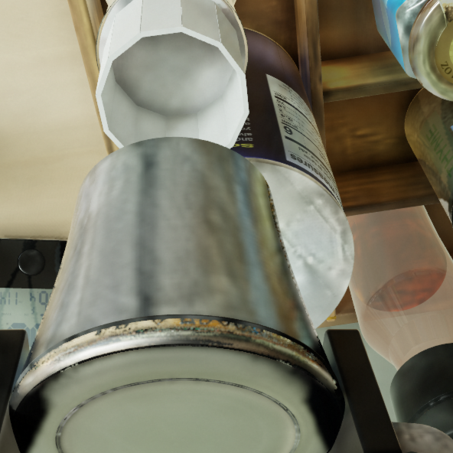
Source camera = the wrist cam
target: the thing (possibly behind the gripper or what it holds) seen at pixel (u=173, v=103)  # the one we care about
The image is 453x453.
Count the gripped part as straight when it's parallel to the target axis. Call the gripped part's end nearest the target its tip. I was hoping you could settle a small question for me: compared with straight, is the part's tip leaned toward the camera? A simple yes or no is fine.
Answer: Yes

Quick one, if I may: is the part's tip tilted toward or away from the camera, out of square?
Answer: Toward

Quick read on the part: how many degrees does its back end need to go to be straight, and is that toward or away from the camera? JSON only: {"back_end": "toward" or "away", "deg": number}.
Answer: {"back_end": "toward", "deg": 13.7}

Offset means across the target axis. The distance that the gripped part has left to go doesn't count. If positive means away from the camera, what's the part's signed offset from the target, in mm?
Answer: +11.1 mm

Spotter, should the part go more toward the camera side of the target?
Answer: Yes
